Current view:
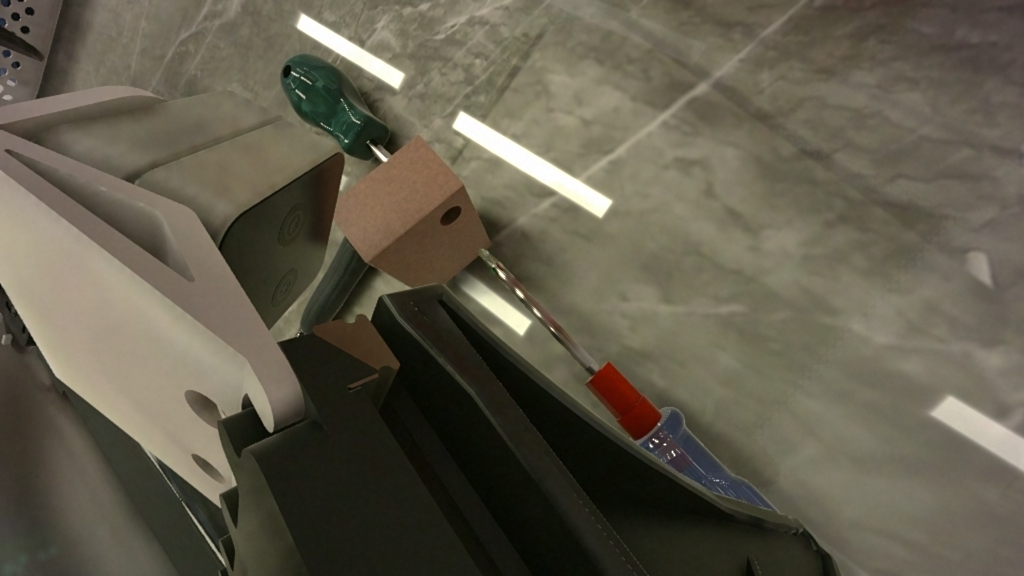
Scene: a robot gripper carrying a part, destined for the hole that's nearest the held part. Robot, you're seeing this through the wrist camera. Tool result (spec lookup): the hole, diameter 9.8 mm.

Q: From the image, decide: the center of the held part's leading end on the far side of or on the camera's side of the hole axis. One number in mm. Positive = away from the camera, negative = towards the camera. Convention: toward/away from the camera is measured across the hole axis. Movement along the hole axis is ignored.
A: 3
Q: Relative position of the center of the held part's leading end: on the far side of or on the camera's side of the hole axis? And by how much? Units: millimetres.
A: 3 mm to the far side
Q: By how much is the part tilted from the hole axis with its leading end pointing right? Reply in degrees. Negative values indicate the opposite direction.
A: -2
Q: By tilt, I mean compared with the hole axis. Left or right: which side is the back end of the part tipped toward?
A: Right
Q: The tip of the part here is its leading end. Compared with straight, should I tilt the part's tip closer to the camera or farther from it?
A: Closer to the camera.
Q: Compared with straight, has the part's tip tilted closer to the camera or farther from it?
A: Farther from the camera.
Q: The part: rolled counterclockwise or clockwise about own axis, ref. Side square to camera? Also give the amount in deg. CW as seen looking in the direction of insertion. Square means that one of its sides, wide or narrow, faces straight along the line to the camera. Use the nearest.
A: Can't tell exactly from this view: somewhere between 35 degrees clockwise and 5 degrees counterclockwise. A closer look or another angle would help.
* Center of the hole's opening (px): x=450, y=216
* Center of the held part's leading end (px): x=478, y=248
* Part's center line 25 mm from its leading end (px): x=523, y=296
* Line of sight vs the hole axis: 62 degrees
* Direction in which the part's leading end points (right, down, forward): [-0.66, -0.70, 0.27]
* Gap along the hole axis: 16 mm
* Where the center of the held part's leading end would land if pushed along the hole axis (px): x=453, y=219
